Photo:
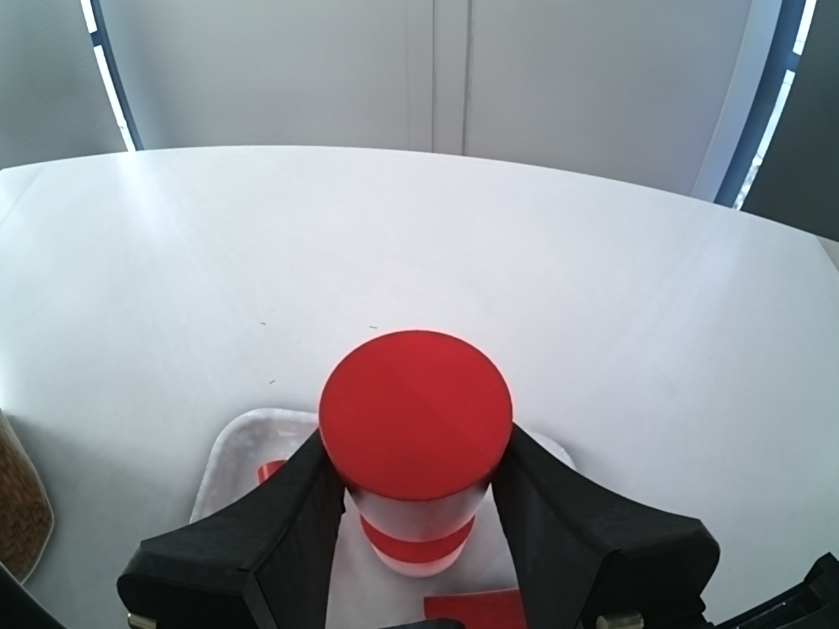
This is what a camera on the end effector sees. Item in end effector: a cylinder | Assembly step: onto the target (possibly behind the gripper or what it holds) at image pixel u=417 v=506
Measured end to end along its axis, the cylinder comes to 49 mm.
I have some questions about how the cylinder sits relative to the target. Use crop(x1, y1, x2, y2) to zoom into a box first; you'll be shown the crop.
crop(370, 350, 600, 580)
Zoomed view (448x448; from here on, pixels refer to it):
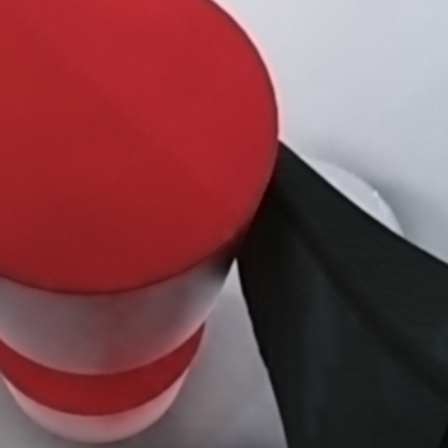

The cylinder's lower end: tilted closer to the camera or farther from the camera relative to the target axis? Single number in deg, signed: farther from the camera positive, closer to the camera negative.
+1

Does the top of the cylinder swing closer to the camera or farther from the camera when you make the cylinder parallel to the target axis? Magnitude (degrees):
Farther, 1°

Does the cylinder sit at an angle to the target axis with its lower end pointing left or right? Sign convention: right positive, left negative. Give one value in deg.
0

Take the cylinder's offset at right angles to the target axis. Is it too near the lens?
No

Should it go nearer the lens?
Yes
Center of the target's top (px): (92, 305)
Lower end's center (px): (94, 245)
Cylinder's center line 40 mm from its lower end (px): (90, 142)
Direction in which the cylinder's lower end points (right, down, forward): [0.01, 0.65, 0.76]
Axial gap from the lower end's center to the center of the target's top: 28.3 mm
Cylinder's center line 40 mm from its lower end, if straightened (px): (91, 138)
